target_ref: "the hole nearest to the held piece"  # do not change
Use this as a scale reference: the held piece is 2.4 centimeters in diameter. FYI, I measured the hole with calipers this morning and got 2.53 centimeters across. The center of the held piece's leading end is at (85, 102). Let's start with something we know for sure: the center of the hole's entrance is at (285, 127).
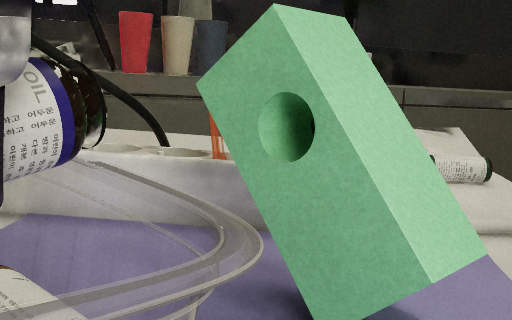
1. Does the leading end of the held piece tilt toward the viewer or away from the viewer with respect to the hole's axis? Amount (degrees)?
Toward, 2 deg

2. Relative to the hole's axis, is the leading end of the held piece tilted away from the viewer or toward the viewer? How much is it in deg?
Toward, 2 deg

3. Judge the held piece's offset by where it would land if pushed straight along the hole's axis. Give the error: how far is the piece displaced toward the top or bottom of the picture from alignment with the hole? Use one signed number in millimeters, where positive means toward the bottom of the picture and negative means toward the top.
-8.5 mm

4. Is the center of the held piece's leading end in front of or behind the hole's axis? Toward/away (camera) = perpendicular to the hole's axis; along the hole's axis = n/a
In front

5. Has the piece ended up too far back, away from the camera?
No
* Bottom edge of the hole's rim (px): (286, 162)
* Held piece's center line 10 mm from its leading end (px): (46, 111)
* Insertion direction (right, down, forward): [0.64, -0.07, 0.76]
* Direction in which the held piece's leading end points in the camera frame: [0.65, -0.27, 0.72]
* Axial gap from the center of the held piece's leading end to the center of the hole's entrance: 91.6 mm
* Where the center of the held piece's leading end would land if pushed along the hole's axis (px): (313, 102)
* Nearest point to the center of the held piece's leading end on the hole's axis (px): (57, 139)
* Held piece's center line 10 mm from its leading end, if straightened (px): (45, 102)
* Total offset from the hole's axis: 15.1 mm
